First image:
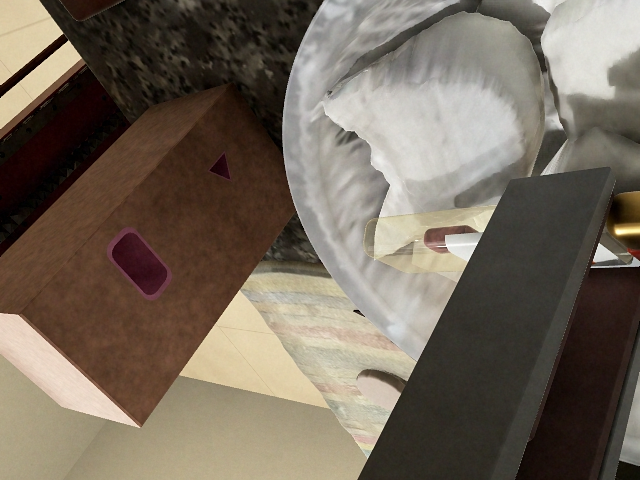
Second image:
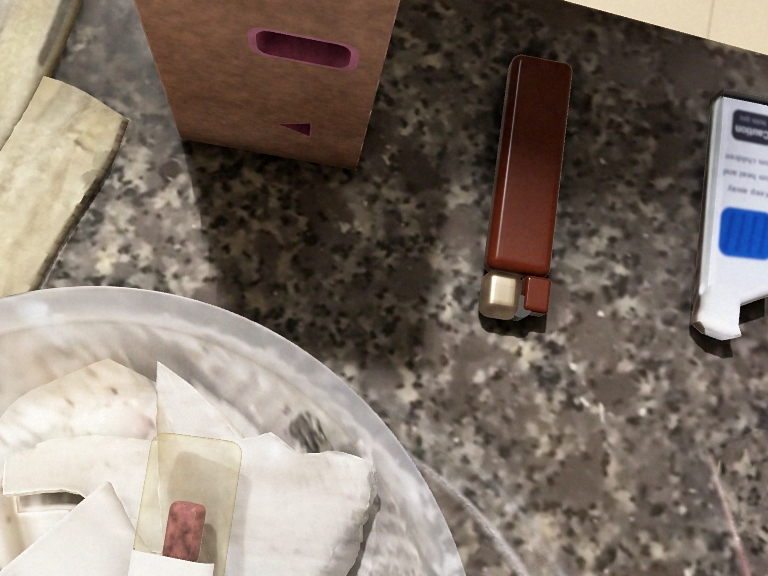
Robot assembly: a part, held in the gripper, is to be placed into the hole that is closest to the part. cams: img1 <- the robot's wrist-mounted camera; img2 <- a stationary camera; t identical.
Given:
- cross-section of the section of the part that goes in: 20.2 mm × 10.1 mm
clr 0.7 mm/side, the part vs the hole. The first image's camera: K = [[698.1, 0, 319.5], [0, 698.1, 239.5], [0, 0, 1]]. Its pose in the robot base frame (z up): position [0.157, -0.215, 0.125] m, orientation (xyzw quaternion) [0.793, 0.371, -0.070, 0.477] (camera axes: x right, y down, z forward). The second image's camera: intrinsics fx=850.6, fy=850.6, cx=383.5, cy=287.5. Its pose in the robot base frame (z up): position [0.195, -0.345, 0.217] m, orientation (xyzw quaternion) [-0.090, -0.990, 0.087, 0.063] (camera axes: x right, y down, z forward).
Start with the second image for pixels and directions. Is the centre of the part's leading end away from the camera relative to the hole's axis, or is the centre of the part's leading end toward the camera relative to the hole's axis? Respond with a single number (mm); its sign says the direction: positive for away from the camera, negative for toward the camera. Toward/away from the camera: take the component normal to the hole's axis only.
+13.3
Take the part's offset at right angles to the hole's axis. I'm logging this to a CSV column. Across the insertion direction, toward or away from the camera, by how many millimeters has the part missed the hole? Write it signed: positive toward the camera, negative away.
-13.3
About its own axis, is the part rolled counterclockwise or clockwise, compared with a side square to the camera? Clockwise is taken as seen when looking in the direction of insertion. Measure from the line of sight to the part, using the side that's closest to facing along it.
Counterclockwise
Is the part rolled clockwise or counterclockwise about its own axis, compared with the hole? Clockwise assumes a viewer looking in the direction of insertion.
Counterclockwise
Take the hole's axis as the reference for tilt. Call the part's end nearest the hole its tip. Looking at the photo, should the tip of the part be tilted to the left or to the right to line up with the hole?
To the right.
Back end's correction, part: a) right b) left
b
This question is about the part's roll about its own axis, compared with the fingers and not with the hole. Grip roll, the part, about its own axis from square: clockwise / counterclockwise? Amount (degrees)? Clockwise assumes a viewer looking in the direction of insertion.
27° counterclockwise
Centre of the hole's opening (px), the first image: [140, 264]
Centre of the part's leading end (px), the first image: [384, 246]
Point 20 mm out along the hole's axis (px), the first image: [176, 263]
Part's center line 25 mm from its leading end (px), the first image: [469, 240]
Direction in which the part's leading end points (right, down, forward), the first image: [-0.72, 0.06, 0.69]
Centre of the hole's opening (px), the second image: [303, 49]
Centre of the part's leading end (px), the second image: [198, 436]
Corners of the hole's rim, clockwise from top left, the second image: [255, 28], [352, 47], [348, 69], [256, 52]
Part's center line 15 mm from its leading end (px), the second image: [187, 506]
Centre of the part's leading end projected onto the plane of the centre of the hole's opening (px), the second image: [268, 67]
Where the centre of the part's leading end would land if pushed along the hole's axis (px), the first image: [178, 253]
